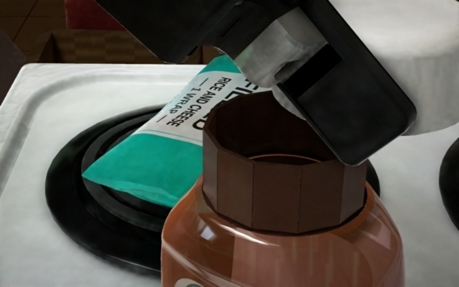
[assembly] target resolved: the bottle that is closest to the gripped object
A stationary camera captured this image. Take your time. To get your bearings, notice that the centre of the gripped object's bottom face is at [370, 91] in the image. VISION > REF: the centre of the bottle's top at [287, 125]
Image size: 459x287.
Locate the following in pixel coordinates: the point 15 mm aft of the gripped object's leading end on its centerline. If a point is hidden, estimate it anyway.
[376, 39]
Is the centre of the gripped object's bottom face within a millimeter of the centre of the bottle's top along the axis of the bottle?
No
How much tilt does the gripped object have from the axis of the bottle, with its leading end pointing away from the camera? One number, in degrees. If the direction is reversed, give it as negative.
-1
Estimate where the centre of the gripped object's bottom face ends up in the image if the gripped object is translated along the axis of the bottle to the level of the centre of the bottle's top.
[366, 130]
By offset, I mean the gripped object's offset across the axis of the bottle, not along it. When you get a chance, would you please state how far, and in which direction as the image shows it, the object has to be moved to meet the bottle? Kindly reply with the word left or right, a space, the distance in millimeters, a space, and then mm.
left 22.1 mm
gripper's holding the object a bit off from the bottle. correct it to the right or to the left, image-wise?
to the left
